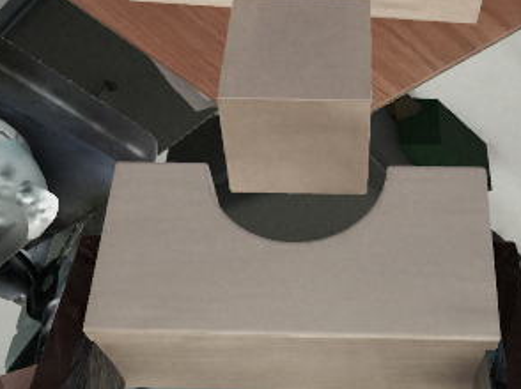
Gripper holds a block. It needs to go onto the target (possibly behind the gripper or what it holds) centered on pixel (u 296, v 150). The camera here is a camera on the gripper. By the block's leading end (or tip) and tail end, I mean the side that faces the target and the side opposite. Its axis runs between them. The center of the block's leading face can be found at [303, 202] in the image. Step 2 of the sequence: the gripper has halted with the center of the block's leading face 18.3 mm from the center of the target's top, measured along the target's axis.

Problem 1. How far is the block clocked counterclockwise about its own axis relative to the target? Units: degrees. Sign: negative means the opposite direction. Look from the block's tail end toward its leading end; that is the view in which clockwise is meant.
1
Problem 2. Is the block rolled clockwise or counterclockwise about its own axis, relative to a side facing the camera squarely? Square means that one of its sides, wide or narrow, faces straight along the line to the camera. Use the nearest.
counterclockwise
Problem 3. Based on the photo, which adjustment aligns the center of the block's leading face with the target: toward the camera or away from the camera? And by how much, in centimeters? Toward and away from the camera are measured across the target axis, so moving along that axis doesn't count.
away, 0.82 cm
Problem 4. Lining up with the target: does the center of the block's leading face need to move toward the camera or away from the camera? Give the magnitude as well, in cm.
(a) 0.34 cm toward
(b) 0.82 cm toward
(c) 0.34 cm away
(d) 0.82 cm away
d
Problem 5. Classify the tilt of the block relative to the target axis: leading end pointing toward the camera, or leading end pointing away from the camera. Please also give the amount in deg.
toward, 9°
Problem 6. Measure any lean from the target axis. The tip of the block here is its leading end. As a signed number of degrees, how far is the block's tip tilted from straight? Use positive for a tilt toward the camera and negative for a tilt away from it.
+9°
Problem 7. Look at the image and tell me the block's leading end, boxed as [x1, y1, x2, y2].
[114, 159, 487, 240]
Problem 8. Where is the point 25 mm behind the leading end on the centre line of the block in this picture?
[295, 343]
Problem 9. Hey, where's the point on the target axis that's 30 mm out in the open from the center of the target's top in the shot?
[286, 285]
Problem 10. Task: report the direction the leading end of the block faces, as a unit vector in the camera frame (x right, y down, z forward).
[0.03, -0.81, 0.58]
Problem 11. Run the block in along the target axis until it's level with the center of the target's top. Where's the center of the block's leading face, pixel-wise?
[308, 124]
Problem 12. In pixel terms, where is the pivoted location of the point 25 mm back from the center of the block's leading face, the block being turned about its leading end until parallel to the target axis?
[295, 333]
